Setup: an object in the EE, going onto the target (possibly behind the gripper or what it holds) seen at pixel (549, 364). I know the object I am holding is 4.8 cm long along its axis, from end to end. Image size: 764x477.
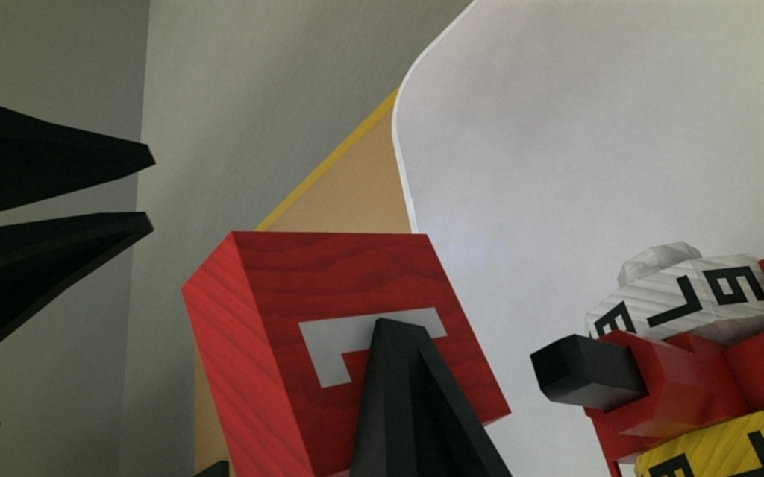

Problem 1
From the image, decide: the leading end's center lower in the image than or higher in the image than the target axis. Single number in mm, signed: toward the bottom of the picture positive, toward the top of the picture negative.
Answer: -0.5
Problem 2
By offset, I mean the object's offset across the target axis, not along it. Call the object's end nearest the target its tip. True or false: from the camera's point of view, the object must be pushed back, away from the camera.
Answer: False
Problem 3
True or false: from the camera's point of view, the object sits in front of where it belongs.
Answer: False
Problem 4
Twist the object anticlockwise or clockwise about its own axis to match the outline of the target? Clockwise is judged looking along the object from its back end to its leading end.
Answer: Clockwise
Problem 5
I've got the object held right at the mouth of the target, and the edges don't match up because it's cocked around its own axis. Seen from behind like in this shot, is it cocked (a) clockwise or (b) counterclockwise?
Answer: b
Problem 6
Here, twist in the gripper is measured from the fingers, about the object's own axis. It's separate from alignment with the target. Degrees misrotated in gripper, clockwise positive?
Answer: -5°
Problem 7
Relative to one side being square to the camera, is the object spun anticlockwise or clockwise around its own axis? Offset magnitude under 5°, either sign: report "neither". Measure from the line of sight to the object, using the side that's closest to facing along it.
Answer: Anticlockwise
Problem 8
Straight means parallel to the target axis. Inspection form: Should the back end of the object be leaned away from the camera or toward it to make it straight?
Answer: The back end should be leaned 8° away from the camera.
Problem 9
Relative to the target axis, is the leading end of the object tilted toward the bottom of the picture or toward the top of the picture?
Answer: Up
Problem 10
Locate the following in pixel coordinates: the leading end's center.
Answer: (436, 338)
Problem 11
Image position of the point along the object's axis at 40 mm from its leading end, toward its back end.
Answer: (280, 364)
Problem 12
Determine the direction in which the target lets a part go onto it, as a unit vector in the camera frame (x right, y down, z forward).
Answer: [0.76, 0.24, 0.60]
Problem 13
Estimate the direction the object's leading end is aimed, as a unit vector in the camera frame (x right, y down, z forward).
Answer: [0.70, 0.00, 0.72]
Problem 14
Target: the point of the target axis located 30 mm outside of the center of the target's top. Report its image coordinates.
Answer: (456, 345)
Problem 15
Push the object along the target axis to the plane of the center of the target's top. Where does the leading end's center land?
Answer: (521, 356)
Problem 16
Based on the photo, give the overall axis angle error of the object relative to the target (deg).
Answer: 16°
